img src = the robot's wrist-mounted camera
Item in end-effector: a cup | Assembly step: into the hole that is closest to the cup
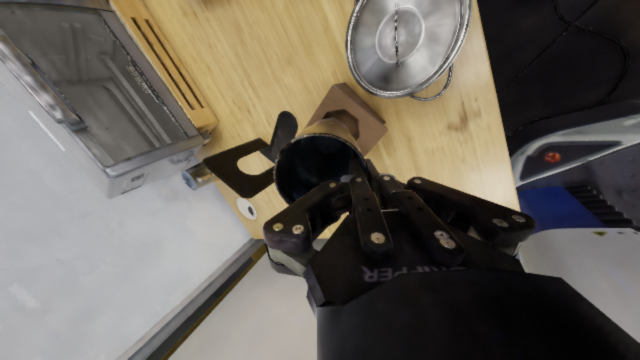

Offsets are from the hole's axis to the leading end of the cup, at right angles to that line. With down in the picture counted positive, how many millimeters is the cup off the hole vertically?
6.3 mm
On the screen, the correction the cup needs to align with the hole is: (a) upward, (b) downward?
(a) upward
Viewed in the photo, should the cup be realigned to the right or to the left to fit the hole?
Right
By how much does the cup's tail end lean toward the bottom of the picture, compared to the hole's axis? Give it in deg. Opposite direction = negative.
0
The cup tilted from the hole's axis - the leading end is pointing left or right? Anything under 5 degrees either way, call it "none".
none
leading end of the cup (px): (329, 136)
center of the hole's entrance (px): (338, 131)
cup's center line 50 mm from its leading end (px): (327, 148)
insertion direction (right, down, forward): [0.09, -0.48, 0.87]
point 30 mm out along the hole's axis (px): (338, 137)
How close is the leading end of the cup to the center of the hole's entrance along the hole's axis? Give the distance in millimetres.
Unclear when looking along the axis: about 0 to 16 mm. A look from the side would help.
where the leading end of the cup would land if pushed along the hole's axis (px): (329, 135)
